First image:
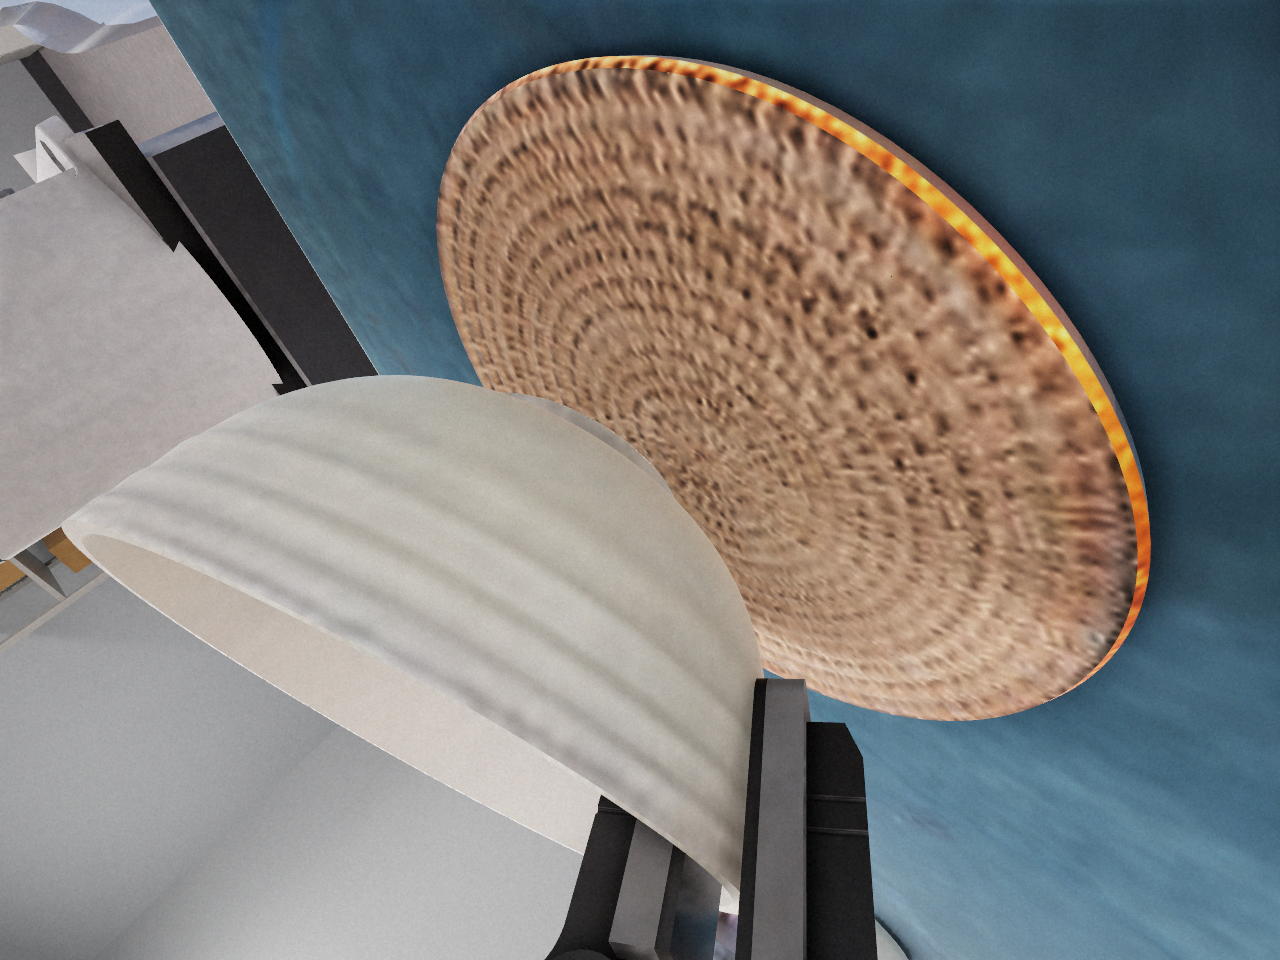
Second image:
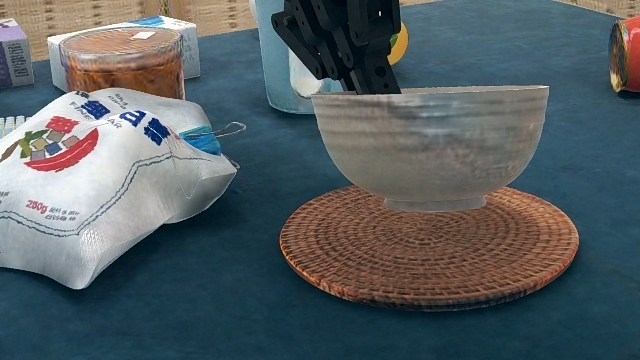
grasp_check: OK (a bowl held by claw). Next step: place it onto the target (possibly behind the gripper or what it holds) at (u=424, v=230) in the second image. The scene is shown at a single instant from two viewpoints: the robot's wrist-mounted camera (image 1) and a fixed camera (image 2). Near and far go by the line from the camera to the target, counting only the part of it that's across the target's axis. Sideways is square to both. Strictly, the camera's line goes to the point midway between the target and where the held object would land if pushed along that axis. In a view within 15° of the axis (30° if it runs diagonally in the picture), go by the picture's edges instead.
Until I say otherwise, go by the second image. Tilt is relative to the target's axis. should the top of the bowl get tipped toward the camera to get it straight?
yes
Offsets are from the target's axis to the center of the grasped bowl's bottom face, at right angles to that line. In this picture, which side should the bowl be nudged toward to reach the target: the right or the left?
It should be nudged toward the left.
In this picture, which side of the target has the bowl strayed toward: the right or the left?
It has strayed toward the right.
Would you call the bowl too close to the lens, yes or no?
Yes
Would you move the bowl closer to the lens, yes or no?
No
